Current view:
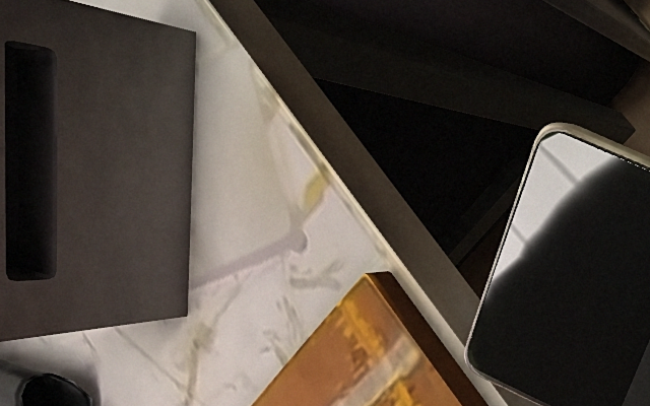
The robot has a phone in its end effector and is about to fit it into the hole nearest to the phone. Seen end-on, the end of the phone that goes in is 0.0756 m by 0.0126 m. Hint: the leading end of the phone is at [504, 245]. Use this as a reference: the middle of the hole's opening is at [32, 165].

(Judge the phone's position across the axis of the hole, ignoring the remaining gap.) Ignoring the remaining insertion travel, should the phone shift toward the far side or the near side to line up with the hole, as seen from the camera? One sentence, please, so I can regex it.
It should shift toward the near side.
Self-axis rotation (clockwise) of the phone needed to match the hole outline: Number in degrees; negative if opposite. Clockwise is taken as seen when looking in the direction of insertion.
4
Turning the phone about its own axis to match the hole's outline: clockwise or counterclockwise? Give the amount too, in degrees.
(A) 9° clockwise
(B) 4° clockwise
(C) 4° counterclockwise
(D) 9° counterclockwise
B
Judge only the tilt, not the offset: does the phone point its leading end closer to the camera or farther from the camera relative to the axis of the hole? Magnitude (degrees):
Closer, 13°
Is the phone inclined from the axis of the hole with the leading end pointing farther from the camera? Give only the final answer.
No
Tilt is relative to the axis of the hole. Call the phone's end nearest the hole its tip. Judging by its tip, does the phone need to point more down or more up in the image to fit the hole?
down
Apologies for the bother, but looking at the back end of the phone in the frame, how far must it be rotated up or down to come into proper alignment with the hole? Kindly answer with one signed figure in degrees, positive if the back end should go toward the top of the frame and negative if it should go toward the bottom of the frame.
+14°
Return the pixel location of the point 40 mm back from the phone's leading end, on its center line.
[634, 305]
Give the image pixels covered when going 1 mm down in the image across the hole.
3.0
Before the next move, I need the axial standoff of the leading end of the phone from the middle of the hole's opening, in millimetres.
167.0 mm
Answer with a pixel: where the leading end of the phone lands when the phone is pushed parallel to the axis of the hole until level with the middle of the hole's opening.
[117, 176]
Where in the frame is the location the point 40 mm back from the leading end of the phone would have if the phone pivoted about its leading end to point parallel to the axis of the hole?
[635, 269]
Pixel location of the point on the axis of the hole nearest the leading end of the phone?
[444, 240]
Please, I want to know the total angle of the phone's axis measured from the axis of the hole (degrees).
19°
